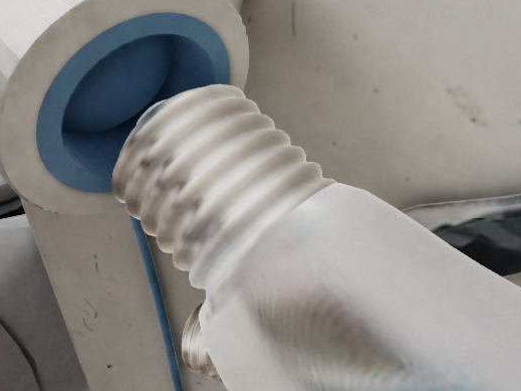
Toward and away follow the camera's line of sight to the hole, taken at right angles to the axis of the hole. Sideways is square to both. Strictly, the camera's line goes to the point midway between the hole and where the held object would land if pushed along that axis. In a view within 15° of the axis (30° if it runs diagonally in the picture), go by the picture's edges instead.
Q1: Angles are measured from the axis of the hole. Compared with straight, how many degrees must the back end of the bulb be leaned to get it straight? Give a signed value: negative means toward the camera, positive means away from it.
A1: -9°
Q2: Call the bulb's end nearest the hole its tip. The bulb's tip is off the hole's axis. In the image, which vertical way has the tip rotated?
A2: Up
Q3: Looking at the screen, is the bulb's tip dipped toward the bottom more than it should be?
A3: No
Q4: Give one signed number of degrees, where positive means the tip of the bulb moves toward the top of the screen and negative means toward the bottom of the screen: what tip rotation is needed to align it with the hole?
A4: -3
